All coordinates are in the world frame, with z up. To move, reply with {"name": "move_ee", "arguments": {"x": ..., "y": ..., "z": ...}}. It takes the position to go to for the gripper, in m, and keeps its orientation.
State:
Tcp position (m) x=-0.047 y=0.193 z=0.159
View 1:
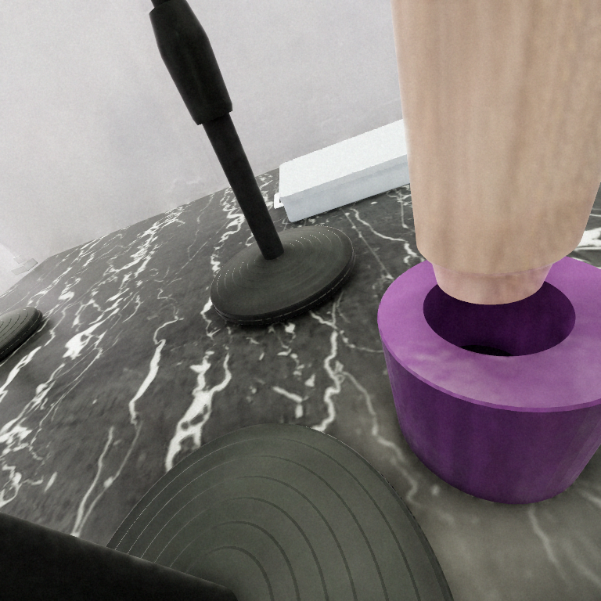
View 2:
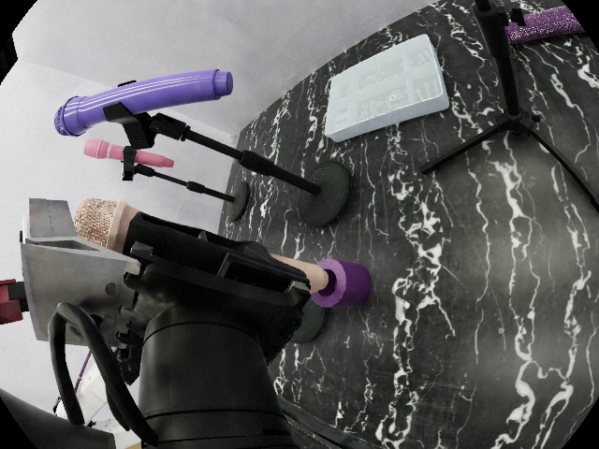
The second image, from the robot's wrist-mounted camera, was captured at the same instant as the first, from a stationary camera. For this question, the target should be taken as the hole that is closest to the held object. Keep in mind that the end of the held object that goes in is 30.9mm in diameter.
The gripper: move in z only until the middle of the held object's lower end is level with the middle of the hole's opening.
{"name": "move_ee", "arguments": {"x": -0.047, "y": 0.193, "z": 0.152}}
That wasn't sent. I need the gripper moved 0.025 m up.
{"name": "move_ee", "arguments": {"x": -0.047, "y": 0.193, "z": 0.184}}
